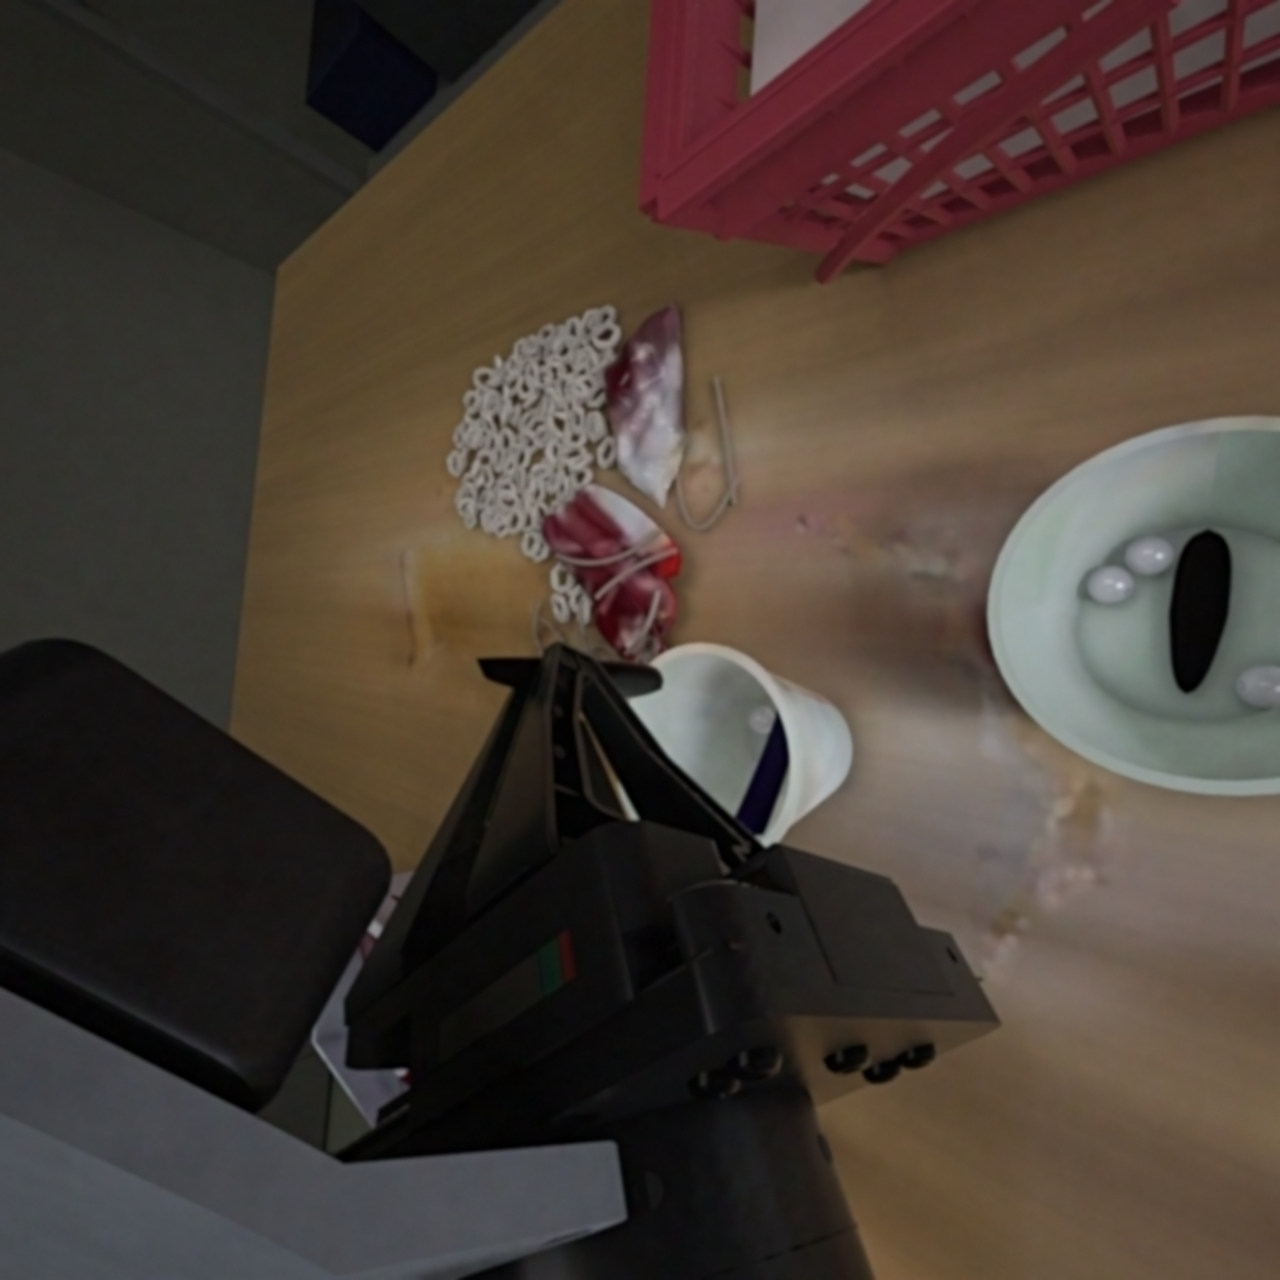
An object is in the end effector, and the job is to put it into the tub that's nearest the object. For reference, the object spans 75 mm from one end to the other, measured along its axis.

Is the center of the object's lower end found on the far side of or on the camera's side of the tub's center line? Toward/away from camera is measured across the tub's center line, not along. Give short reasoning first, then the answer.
Leading end at (657, 682), tub at (696, 755)
Gap along the axis ≈ 9.8 mm
Pushed straight in, it lands at (675, 683)
Its miss has a component of 17.9 px away from the camera
Scale that way ≈ 2.4 px/mm
Offset = 17.9 / 2.4 = 7.5 mm
So: far side
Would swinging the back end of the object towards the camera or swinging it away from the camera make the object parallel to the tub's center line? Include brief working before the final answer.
If it were straight, the object would be seen about 39° from end-on
It's seen about 34° from end-on
Its back end leans 39 - 34 = 5° towards the camera, so its leading end points away from the camera
So: away
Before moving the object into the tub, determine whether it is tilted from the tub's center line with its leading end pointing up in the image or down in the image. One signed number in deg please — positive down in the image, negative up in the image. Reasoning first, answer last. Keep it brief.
Leading end at (657, 682)
50 mm back along its center line: (552, 675)
If it were straight, that would be at (539, 678)
The difference has a component of 1.2 px up in the image
At about 3.75 px/mm, that's 1.2 / 3.75 = 0.3 mm
Its back end leans asin(0.3 / 50) = 0° that way
So: 0
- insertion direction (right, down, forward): [0.65, 0.08, 0.75]
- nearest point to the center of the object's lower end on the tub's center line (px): (678, 757)
